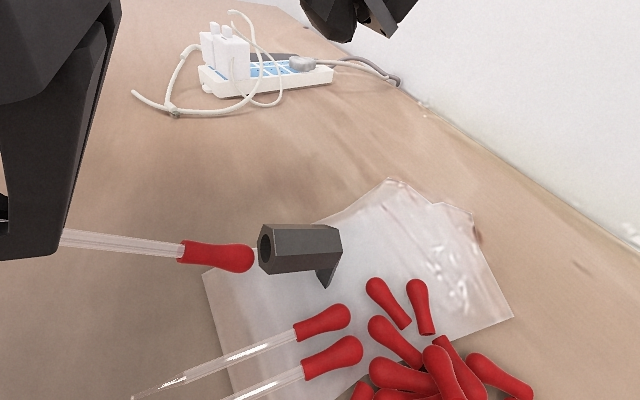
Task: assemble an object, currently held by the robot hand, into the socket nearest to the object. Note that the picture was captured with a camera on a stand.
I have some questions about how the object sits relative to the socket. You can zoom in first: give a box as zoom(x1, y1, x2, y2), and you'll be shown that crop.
zoom(150, 180, 320, 350)
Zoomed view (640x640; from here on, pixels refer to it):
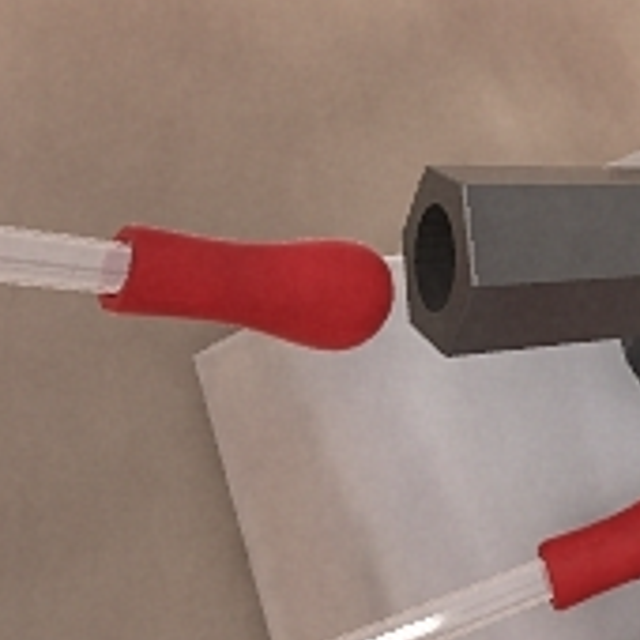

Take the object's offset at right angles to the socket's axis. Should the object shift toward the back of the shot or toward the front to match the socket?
Toward the front

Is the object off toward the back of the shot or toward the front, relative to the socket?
Toward the back

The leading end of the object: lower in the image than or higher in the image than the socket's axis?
Lower

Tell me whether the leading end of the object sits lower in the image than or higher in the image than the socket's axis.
Lower

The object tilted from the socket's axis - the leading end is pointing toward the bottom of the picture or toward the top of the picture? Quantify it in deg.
10° down

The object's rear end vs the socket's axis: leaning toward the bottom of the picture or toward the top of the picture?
Up

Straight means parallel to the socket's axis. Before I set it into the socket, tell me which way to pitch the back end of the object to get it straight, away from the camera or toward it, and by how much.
Away from the camera by 15°

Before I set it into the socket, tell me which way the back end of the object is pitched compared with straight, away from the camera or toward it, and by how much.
Toward the camera by 15°

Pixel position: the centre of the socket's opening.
(434, 257)

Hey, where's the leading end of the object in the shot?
(384, 300)

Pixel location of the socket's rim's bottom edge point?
(434, 313)

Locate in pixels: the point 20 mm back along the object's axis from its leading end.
(256, 284)

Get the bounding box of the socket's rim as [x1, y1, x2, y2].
[414, 203, 455, 312]

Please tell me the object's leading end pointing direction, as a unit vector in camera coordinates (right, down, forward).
[0.65, 0.27, 0.71]

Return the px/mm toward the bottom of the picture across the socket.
6.8

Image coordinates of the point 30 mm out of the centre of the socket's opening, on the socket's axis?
(217, 267)

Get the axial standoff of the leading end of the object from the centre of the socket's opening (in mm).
6.5

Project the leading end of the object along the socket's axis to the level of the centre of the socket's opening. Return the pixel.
(426, 297)

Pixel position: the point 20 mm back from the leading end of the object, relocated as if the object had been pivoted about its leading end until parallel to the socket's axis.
(239, 310)
